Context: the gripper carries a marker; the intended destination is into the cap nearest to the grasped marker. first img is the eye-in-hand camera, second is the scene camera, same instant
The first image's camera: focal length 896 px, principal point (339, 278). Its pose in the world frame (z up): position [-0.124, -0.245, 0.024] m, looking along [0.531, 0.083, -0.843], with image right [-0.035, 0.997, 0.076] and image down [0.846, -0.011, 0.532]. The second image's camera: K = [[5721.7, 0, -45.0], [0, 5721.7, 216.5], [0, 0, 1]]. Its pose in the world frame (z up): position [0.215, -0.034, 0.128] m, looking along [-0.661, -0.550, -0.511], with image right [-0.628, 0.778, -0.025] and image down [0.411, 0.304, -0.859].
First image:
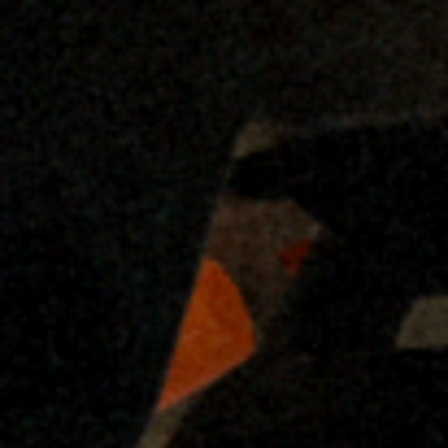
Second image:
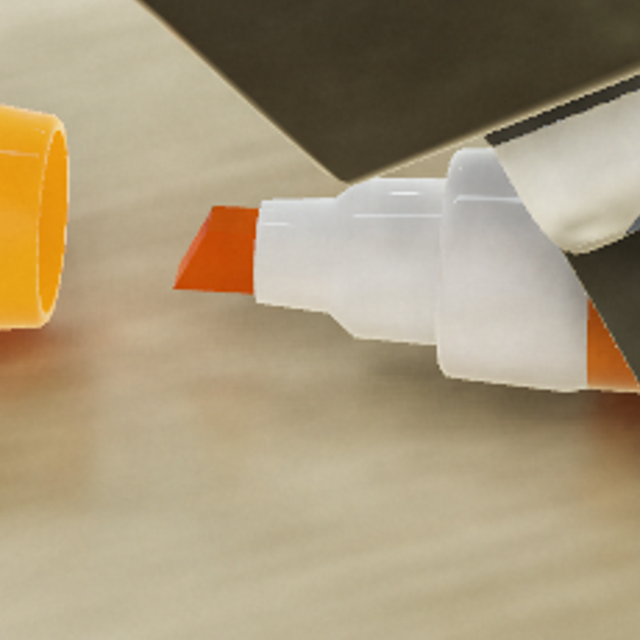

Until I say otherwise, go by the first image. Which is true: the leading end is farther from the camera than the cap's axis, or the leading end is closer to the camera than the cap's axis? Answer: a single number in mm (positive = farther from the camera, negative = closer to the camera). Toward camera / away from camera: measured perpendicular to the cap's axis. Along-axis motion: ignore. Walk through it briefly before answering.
The first image: leading end at (281, 267), cap at (227, 306)
The second image: leading end at (176, 258), cap at (52, 221)
Let g be the gap along the axis, d the offset away from the first image's camera, and s the offset downward in the first image
s ≈ -1.6 mm
In the first image it looks 8.9 mm out along the axis: 0.95 g + 0.31 d = 8.9
In the second image it looks 2.0 mm across the axis (down is positive): 1.0 d + 0.04 s = 2.0
Solving: g = 8.7 mm, d = 2.1 mm
Answer: +2.1
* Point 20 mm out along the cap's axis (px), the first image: (358, 244)
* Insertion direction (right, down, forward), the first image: [-0.89, 0.42, 0.18]
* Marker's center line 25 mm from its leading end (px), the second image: (531, 279)
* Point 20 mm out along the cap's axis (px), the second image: (335, 240)
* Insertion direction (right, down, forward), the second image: [-0.98, -0.07, 0.17]
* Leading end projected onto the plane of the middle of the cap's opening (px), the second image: (53, 250)
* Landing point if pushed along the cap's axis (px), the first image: (226, 293)
